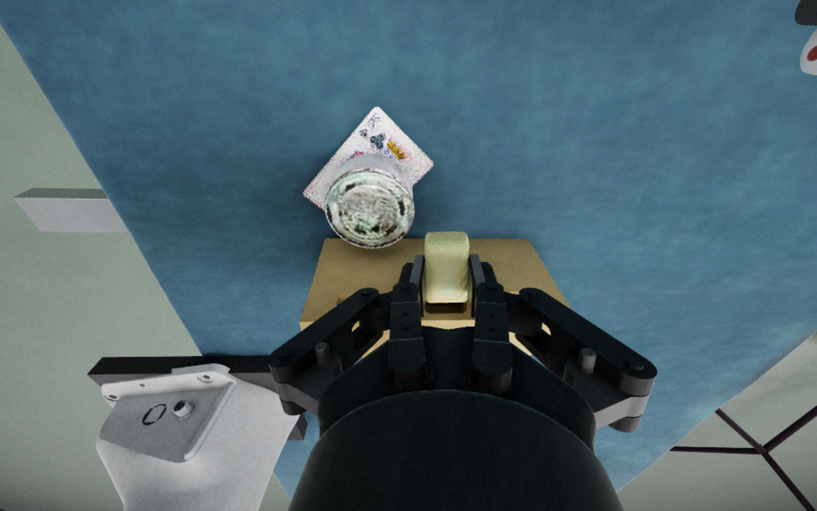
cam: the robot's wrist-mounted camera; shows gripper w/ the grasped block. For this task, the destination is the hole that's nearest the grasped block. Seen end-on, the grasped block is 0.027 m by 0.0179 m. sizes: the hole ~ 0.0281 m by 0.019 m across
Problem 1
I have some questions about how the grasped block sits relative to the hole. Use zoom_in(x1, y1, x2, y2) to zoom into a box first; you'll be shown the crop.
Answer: zoom_in(410, 220, 520, 330)
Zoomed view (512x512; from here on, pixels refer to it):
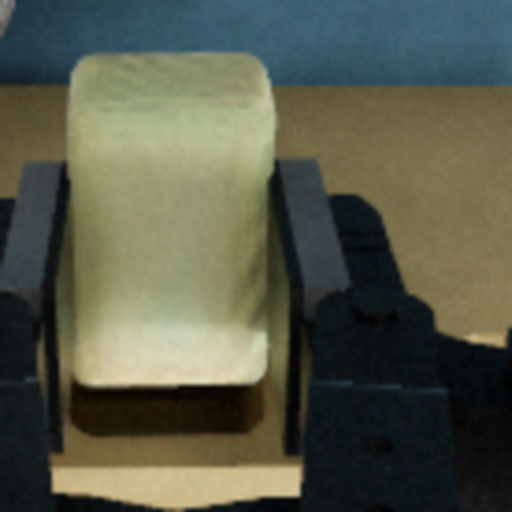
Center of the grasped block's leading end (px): (170, 365)
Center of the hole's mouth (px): (165, 384)
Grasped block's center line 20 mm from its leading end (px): (169, 233)
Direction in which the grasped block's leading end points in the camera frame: [0.05, 0.92, 0.38]
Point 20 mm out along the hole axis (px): (181, 276)
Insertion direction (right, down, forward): [-0.03, 0.80, 0.61]
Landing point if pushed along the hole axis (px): (168, 384)
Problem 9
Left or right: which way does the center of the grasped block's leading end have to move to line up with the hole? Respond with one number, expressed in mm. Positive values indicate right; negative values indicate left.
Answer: -0.3
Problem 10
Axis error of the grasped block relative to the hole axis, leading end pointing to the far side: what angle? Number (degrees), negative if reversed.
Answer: -13.9
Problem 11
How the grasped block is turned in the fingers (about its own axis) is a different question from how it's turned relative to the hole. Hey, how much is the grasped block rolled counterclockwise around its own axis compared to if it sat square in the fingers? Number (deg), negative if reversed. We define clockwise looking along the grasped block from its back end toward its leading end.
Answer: 1.3
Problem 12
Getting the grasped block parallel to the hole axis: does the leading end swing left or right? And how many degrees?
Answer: Left, 7.7°
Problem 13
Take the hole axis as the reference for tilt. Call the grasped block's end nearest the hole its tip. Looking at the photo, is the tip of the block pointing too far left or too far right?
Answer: It's pointing too far right.
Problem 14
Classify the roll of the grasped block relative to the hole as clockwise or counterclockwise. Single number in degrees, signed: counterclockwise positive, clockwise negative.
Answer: -6.7
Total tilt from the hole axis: 15.9°
